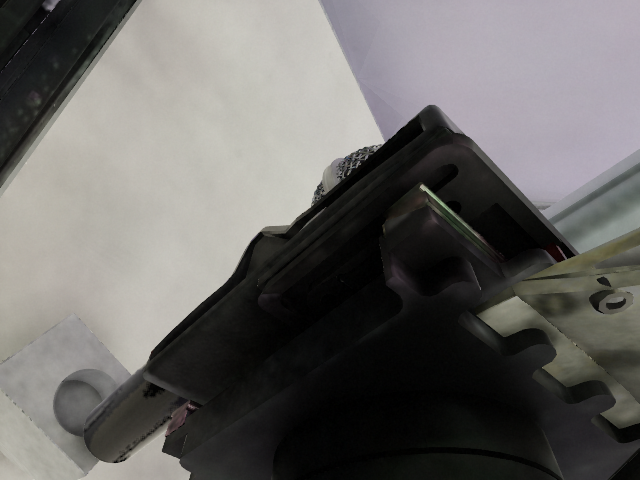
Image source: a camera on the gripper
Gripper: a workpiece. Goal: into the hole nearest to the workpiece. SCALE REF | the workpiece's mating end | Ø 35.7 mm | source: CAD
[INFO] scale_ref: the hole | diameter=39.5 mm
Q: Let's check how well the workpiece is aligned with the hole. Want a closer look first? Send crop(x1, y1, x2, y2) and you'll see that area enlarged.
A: crop(10, 280, 210, 480)
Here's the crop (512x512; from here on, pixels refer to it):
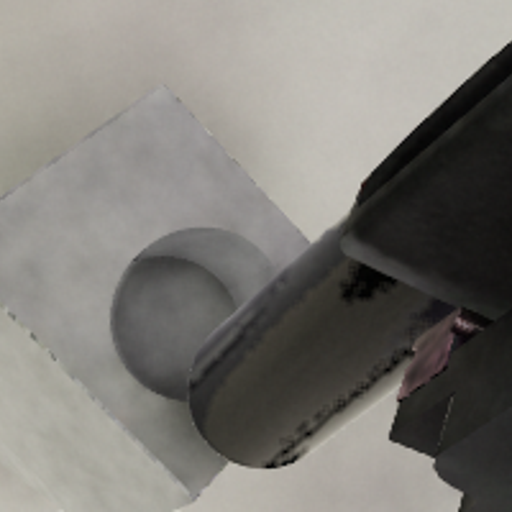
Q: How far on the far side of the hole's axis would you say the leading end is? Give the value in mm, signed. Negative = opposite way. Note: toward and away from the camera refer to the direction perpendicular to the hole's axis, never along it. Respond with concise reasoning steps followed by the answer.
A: Leading end at (264, 389), hole at (202, 311)
Gap along the axis ≈ 4.6 mm
Pushed straight in, it lands at (254, 394)
Its miss has a component of 11.7 px away from the camera
Scale that way ≈ 4.51 px/mm
Offset = 11.7 / 4.51 = 2.6 mm
So: 2.6
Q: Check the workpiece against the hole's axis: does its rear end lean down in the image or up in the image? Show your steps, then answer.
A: Leading end at (264, 389)
30 mm back along its center line: (329, 337)
If it were straight, that would be at (332, 355)
The difference has a component of 17.8 px up in the image
At about 4.66 px/mm, that's 17.8 / 4.66 = 3.8 mm
Its rear end leans asin(3.8 / 30) = 7° that way, so its leading end points down in the image
So: Up
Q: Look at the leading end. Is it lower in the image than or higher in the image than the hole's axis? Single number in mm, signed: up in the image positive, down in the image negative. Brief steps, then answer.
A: Leading end at (264, 389), hole at (202, 311)
Gap along the axis ≈ 4.6 mm
Pushed straight in, it lands at (254, 394)
Its miss has a component of 98.7 px down in the image
Scale that way ≈ 4.34 px/mm
Offset = 98.7 / 4.34 = 22.7 mm
So: -22.7
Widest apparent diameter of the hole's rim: 180 px
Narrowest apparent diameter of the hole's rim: 169 px
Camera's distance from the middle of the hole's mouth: 31.2 cm
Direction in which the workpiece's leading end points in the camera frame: [-0.68, 0.58, 0.45]
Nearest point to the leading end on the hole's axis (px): (212, 305)
